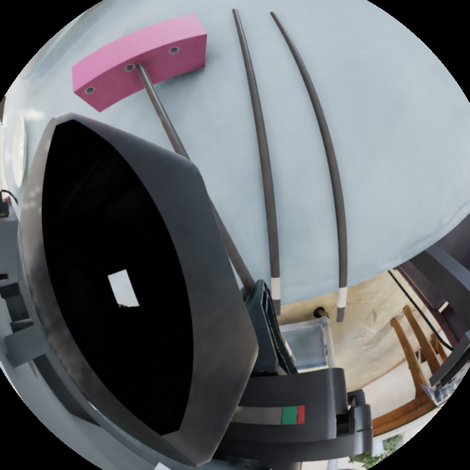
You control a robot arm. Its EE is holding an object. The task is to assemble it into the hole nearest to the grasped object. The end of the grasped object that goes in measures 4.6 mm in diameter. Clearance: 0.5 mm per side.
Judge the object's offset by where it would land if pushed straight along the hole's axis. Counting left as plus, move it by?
5.6 mm

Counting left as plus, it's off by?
-5.6 mm

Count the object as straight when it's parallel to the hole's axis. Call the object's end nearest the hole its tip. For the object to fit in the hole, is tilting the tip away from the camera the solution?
Yes

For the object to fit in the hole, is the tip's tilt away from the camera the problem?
No

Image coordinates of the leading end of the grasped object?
(138, 64)

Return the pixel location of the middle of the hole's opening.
(129, 67)

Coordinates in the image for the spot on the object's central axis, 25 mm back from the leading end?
(151, 91)

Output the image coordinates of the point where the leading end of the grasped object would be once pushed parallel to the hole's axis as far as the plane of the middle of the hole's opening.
(138, 63)

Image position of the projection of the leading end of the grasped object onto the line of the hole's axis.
(129, 68)

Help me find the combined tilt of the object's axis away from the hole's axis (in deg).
6
